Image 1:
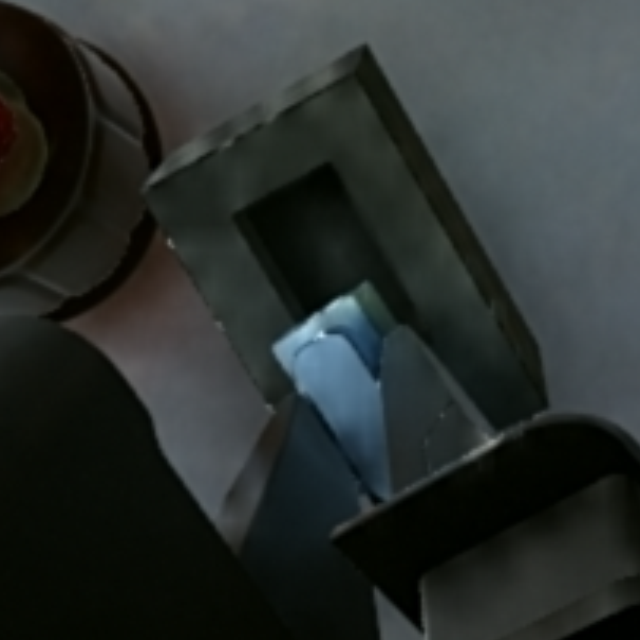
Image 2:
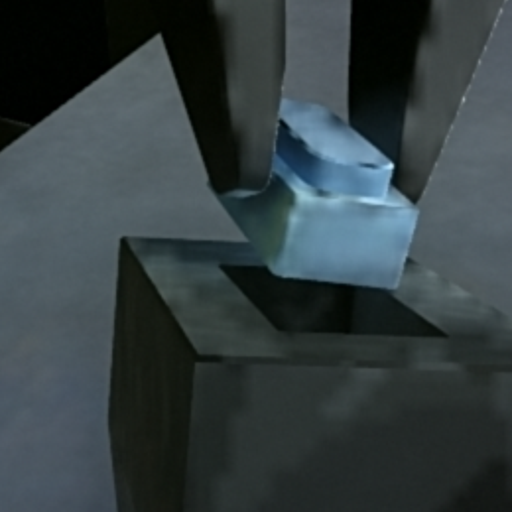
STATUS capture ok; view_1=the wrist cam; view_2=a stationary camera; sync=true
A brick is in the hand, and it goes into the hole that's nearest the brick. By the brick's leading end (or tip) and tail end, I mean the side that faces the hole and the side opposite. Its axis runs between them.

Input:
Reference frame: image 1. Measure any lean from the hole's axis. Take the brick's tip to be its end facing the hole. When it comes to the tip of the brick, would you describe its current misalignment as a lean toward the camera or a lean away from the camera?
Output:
Away

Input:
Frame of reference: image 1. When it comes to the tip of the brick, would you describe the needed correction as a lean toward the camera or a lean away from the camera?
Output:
Toward

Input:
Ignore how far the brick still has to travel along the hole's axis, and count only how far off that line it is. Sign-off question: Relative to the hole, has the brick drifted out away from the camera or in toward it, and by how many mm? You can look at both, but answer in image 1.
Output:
Out away from the camera, 15.1 mm

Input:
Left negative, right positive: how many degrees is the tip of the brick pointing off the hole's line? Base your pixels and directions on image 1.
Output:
12°

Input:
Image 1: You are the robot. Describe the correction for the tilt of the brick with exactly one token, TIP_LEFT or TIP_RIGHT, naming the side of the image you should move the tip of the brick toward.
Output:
TIP_LEFT

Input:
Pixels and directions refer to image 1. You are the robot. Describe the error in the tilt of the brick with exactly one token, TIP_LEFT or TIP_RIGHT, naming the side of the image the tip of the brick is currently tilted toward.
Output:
TIP_RIGHT

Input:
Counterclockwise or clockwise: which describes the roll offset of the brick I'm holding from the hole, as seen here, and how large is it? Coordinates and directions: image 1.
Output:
Counterclockwise, 6°.

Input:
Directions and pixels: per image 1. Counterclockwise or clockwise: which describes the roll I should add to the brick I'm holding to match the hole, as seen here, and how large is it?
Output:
Clockwise, 6°.

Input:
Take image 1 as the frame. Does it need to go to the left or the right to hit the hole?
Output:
left

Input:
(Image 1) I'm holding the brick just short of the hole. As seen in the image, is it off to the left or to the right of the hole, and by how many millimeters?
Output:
To the right, 10.9 mm
